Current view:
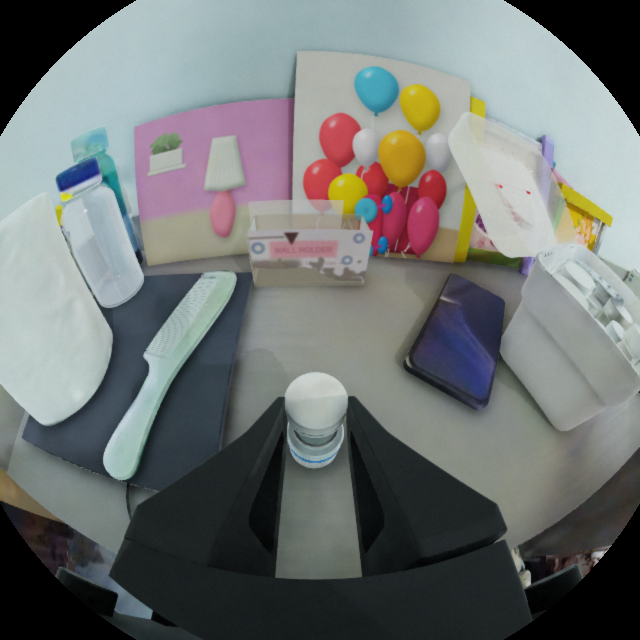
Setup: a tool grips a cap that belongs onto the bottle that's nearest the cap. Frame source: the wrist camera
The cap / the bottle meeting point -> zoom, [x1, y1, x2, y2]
[250, 340, 370, 460]
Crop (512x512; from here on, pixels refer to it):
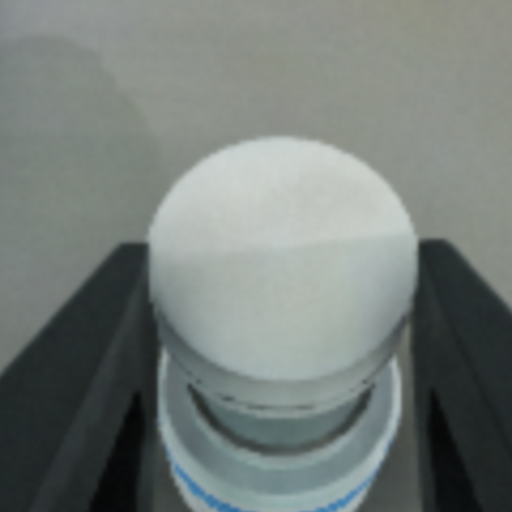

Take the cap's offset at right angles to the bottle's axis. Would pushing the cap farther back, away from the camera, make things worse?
Yes

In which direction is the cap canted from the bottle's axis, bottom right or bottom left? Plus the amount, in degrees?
0°

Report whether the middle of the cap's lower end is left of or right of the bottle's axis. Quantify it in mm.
Left, 0.6 mm

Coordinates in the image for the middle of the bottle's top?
[281, 366]

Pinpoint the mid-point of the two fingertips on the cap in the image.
[284, 288]

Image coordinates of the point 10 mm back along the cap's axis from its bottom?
[282, 260]

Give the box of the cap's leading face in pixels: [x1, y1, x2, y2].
[152, 184, 407, 418]

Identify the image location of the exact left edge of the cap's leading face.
[152, 286]

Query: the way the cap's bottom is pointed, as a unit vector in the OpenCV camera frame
[-0.04, 0.66, 0.75]

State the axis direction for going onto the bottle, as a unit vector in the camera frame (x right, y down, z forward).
[-0.04, 0.68, 0.73]

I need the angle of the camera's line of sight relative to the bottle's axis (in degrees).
19°

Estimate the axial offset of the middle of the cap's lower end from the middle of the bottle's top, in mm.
6.8 mm

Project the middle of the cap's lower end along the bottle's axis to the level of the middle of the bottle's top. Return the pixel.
[279, 319]

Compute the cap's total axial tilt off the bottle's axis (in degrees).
2°

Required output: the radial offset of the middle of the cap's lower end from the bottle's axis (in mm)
5.7 mm
